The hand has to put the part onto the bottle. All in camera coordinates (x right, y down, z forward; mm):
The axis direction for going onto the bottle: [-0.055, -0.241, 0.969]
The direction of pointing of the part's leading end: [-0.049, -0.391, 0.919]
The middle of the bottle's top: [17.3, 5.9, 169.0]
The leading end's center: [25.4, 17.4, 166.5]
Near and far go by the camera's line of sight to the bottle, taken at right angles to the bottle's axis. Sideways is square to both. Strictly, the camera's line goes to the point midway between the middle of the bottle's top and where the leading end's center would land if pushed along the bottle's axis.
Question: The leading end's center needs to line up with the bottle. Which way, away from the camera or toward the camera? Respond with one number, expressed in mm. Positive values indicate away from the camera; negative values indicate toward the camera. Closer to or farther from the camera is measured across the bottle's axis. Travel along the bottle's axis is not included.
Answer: -13.1

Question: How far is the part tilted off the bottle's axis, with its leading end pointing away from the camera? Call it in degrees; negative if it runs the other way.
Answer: -8

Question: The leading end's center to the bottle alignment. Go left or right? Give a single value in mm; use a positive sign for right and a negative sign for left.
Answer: -1.5

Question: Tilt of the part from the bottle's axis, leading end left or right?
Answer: Right
